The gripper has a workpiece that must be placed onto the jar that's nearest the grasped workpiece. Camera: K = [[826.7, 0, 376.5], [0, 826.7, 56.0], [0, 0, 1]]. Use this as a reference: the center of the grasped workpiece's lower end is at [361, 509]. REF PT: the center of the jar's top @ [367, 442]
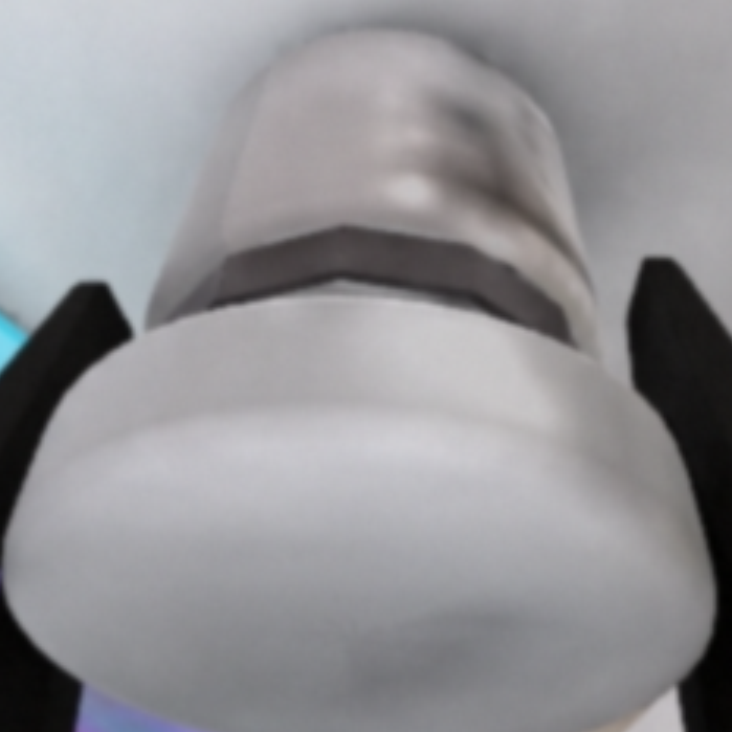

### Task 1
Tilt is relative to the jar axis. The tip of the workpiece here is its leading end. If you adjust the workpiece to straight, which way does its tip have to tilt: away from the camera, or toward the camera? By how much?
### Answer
Away from the camera, 4 degrees
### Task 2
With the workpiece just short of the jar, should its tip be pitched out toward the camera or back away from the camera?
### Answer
Back away from the camera
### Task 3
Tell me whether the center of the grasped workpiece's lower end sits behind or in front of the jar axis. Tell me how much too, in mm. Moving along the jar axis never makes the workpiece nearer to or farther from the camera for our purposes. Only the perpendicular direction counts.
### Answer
in front, 11 mm
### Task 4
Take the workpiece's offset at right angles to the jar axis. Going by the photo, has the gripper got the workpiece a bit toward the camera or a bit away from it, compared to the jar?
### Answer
A bit toward the camera, 11 mm.
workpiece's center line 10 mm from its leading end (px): [354, 626]
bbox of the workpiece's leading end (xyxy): [43, 296, 687, 648]
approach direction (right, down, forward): [0.05, -0.49, 0.87]
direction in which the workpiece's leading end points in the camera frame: [0.04, -0.55, 0.83]
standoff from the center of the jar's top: 15 mm
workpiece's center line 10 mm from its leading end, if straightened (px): [353, 622]
